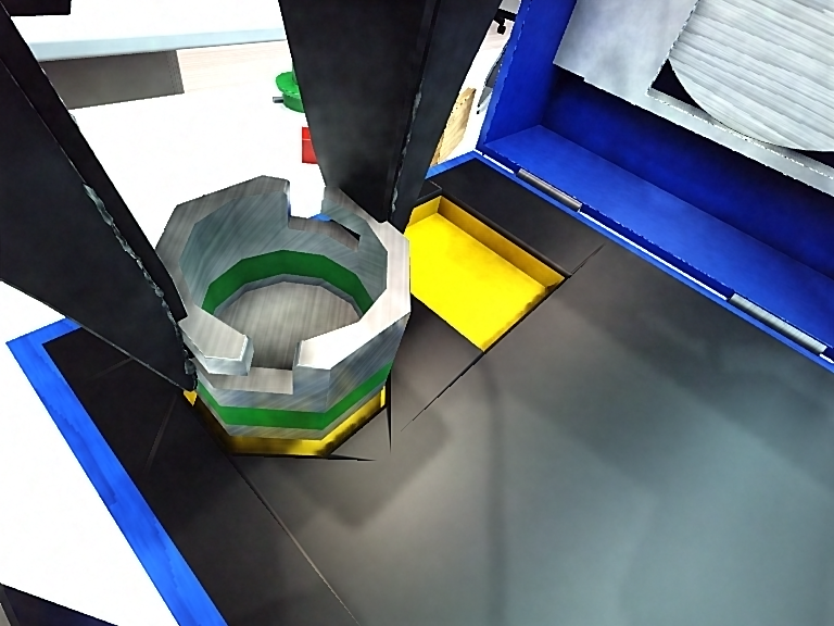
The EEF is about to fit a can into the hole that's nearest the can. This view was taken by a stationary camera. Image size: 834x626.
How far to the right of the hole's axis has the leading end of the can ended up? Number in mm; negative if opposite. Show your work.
Lower end at (292, 348), hole at (294, 361)
Gap along the axis ≈ 5.0 mm
Pushed straight in, it lands at (293, 361)
Its miss has a component of 1.2 px to the left
Scale that way ≈ 4.46 px/mm
Offset = 1.2 / 4.46 = 0.3 mm
Answer: -0.3
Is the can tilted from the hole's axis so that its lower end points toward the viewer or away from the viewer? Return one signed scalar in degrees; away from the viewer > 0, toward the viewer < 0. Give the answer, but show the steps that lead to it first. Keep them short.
Lower end at (292, 348)
30 mm back along its center line: (291, 256)
If it were straight, that would be at (286, 245)
The difference has a component of 10.8 px toward the viewer
At about 3.86 px/mm, that's 10.8 / 3.86 = 2.8 mm
Its top leans asin(2.8 / 30) = 5° that way, so its lower end points away from the viewer
Answer: 5
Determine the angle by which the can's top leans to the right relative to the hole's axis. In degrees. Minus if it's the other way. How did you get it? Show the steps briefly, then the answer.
Lower end at (292, 348)
30 mm back along its center line: (291, 256)
If it were straight, that would be at (286, 245)
The difference has a component of 4.3 px to the right
At about 6.07 px/mm, that's 4.3 / 6.07 = 0.7 mm
Its top leans asin(0.7 / 30) = 1° that way, so its lower end points to the left
Answer: 1
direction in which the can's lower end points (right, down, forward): [-0.22, 0.59, 0.78]
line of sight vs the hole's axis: 35°
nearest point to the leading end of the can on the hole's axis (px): (293, 348)
